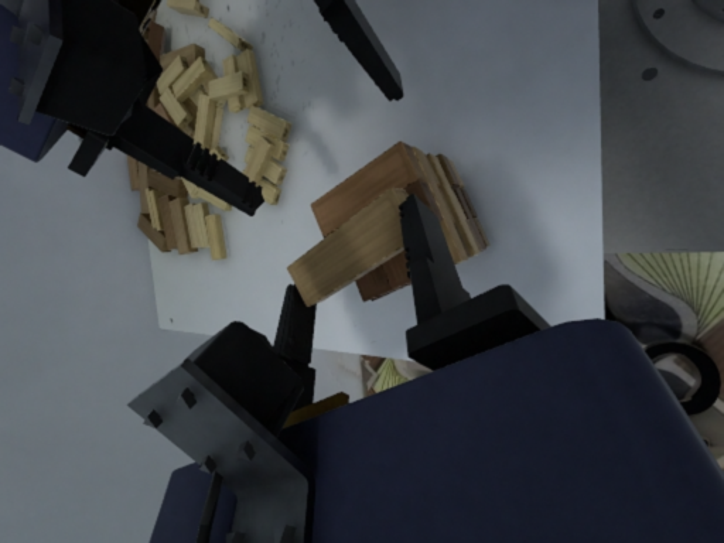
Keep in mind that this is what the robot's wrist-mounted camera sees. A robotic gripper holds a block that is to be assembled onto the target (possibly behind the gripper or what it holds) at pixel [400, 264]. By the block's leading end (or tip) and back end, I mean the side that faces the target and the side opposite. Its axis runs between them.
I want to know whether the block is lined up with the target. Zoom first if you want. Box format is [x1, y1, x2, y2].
[260, 140, 430, 310]
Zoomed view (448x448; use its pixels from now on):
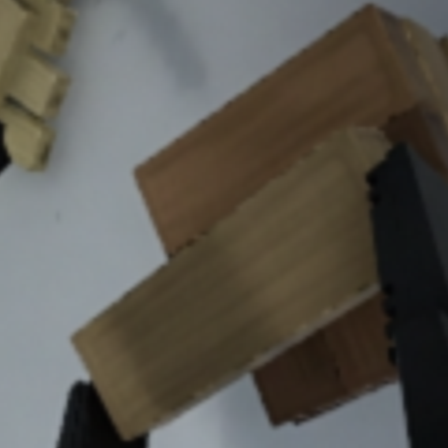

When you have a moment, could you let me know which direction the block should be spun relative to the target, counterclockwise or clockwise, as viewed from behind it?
Clockwise

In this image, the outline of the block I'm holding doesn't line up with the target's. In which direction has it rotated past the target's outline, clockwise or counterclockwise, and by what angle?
Counterclockwise, 6°.

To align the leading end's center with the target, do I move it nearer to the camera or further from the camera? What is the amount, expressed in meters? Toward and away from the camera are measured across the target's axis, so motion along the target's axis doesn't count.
0.000 m

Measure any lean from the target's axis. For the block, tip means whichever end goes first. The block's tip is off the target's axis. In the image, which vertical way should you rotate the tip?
Down

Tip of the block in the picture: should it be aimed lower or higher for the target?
lower

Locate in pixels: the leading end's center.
(262, 291)

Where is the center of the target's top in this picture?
(369, 328)

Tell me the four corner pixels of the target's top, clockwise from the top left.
(308, 300), (393, 257), (436, 358), (347, 396)

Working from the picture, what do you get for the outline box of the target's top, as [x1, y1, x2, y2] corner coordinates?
[308, 257, 436, 396]

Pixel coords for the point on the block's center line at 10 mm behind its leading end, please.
(231, 298)

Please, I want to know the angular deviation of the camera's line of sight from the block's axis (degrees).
31

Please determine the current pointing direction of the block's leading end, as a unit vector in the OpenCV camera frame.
[0.50, -0.17, 0.85]

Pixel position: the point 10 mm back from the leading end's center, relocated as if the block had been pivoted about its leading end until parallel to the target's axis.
(230, 294)

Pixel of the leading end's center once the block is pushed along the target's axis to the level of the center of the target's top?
(360, 280)
